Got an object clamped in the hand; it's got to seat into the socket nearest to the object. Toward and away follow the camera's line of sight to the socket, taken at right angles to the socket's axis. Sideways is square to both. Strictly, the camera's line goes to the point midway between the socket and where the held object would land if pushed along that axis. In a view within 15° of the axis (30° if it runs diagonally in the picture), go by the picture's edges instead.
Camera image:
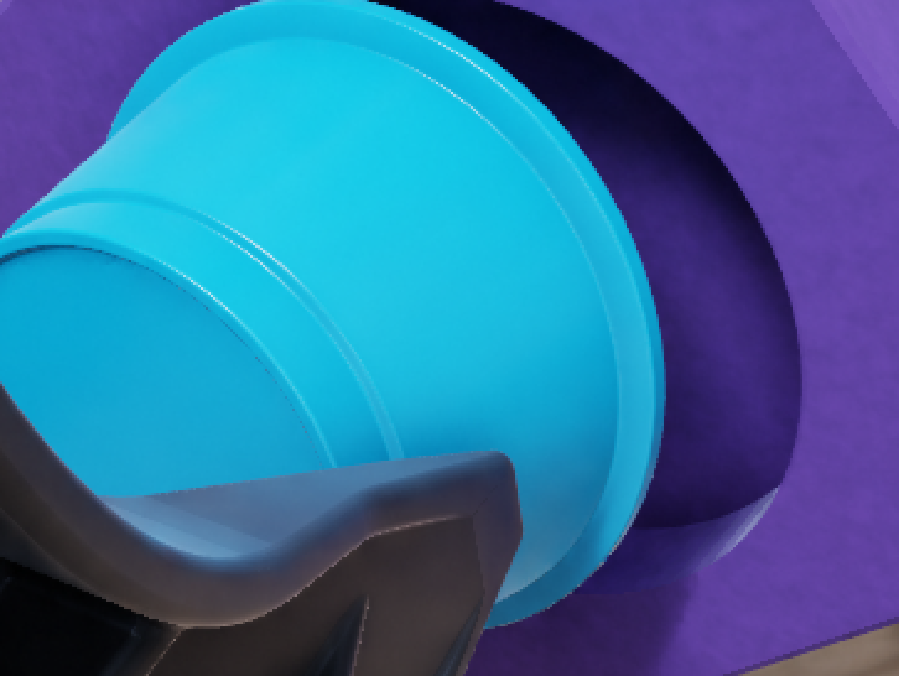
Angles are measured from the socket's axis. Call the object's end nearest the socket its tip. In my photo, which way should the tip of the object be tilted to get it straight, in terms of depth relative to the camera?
Toward the camera

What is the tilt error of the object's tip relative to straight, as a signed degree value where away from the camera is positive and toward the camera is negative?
+6°

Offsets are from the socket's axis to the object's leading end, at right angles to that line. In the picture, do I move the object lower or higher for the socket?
Move it lower in the picture.

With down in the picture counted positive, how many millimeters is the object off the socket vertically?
-8.4 mm

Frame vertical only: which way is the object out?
Toward the top

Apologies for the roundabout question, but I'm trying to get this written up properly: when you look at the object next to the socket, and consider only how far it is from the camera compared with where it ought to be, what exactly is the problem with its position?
It's too far from the camera

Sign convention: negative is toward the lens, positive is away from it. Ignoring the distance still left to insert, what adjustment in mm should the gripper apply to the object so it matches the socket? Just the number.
-7.4

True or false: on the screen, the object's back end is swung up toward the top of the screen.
True

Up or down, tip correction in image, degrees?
Up 4°

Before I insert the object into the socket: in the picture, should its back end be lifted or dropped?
Dropped
